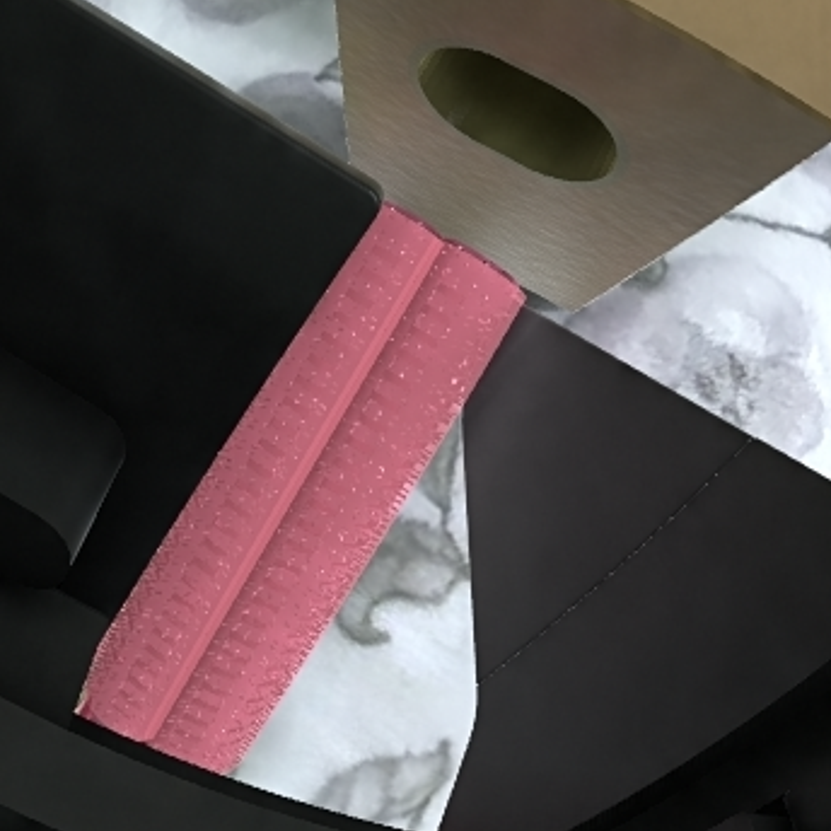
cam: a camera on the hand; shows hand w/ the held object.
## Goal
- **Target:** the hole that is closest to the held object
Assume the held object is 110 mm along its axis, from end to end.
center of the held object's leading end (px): [442, 242]
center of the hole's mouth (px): [515, 119]
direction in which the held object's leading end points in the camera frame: [0.51, -0.86, 0.10]
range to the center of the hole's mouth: 10.1 cm

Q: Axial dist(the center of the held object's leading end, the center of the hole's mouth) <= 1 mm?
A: no
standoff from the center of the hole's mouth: 17.4 mm
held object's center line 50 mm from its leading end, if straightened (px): [266, 568]

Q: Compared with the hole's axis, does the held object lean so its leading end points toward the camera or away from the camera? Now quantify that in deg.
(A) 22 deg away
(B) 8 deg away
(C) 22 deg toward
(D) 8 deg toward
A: D

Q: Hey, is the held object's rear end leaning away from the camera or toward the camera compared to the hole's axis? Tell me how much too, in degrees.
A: away, 8 deg

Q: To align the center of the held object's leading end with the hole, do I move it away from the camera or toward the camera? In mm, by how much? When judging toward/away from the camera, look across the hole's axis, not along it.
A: toward, 8.4 mm

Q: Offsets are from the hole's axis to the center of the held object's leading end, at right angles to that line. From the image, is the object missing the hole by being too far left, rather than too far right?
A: Yes

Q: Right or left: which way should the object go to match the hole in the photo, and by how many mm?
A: Right, 0.7 mm

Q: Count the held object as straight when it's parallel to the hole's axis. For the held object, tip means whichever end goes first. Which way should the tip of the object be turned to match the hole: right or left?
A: Left

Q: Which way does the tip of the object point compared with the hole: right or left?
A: Right
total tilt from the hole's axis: 9 deg
